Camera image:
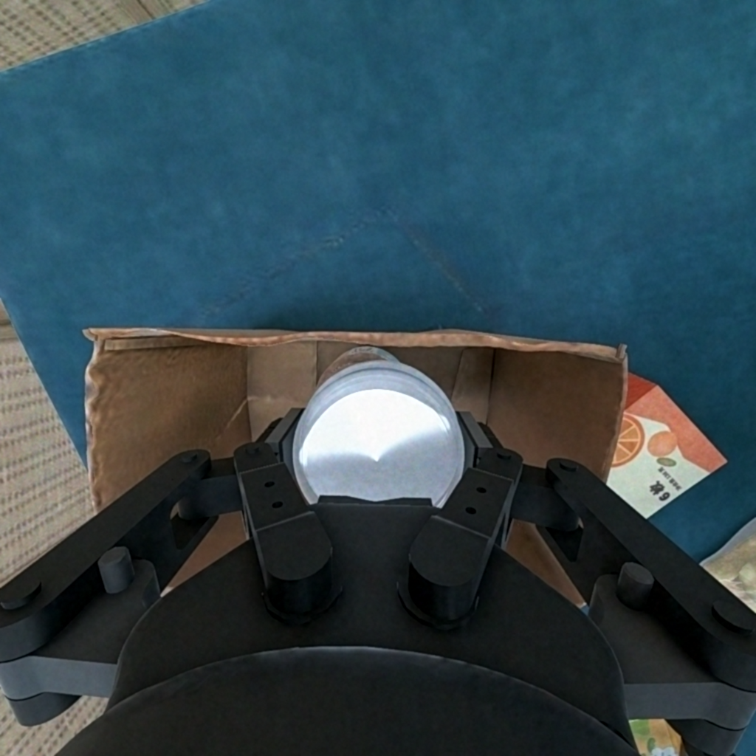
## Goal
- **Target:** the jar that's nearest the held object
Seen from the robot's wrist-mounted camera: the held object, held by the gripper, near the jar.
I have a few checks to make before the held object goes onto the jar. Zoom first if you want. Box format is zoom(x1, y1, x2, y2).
zoom(220, 300, 480, 560)
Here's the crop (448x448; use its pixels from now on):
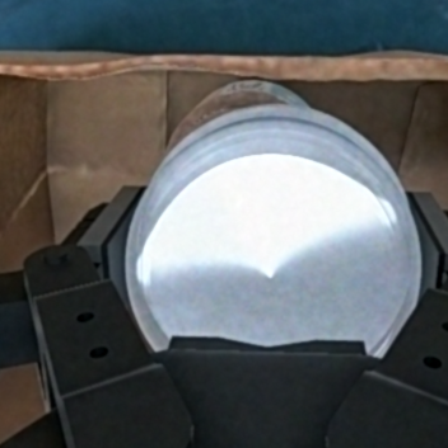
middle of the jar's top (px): [243, 186]
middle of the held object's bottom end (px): [275, 230]
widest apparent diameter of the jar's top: 160 px
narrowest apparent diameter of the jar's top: 151 px
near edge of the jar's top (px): [257, 109]
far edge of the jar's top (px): [230, 259]
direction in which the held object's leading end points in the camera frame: [0.03, -0.09, 0.99]
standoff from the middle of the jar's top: 57.4 mm
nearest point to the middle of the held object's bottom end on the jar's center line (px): [225, 247]
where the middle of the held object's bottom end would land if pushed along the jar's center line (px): [280, 173]
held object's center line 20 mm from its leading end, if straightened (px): [273, 261]
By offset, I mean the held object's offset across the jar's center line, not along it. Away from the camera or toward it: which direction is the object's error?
Toward the camera.
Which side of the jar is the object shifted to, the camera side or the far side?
The camera side, 7.9 mm.
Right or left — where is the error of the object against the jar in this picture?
Right
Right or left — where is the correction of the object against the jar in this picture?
Left
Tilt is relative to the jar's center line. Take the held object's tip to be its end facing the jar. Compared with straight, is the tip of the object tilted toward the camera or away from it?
The tip is tilted 7° away from the camera.
